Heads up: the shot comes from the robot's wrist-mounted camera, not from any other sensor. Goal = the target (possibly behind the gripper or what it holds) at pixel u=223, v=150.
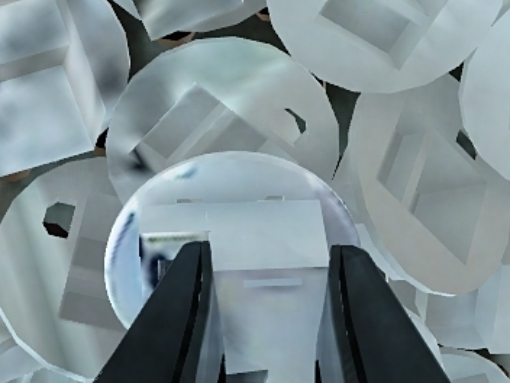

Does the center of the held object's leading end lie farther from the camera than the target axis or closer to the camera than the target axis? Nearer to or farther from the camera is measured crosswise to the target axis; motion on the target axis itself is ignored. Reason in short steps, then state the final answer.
Leading end at x=233, y=258, target at x=223, y=150
Gap along the axis ≈ 10.8 mm
Pushed straight on, it lands at x=229, y=212
Its miss has a component of 61.8 px farther from the camera
Scale that way ≈ 6.18 px/mm
Offset = 61.8 / 6.18 = 10.0 mm
=> farther
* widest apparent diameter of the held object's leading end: 250 px
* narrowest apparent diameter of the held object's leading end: 215 px
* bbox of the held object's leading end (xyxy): [108, 146, 357, 361]
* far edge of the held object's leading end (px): x=243, y=361
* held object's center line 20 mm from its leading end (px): x=239, y=373
